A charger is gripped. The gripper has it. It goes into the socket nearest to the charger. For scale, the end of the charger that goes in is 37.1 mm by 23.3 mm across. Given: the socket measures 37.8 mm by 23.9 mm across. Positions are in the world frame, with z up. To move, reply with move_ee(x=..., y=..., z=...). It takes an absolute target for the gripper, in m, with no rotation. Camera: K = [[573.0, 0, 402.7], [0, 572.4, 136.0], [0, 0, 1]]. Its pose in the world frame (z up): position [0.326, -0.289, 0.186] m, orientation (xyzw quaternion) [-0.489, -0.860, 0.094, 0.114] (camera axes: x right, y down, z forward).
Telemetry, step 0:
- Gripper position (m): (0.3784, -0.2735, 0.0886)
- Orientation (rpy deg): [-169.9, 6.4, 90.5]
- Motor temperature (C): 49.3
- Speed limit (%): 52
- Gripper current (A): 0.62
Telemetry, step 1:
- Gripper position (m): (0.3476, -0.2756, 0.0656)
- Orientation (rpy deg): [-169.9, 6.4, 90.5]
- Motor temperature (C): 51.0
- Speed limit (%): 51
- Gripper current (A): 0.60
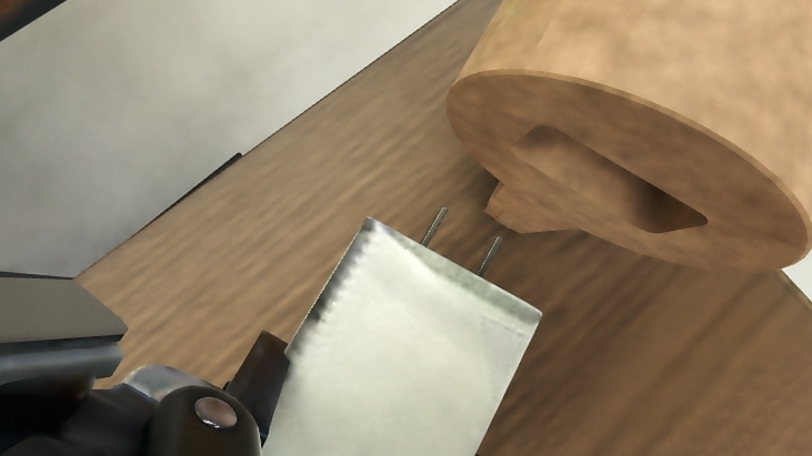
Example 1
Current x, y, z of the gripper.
(0.3476, -0.2756, 0.0656)
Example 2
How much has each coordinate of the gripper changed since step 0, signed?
(-0.0308, -0.0021, -0.0230)
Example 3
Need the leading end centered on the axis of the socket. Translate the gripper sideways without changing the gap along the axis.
move_ee(x=0.3476, y=-0.2559, z=0.0666)
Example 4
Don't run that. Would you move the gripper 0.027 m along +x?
move_ee(x=0.3746, y=-0.2756, z=0.0656)
